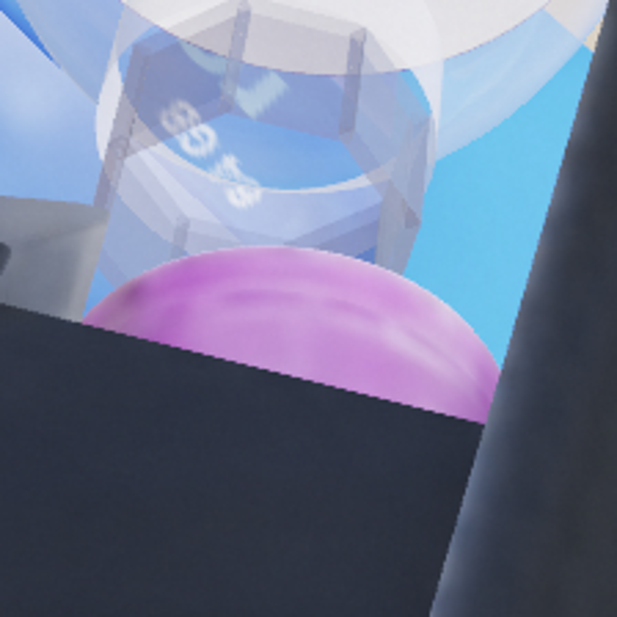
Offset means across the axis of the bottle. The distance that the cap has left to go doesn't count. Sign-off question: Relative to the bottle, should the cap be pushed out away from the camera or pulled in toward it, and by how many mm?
Out away from the camera, 2.2 mm
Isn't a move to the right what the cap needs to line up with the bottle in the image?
No
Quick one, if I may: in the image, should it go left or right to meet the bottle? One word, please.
left
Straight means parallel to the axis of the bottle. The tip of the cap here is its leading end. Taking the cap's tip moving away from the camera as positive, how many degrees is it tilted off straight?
-3°
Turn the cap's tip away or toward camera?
away
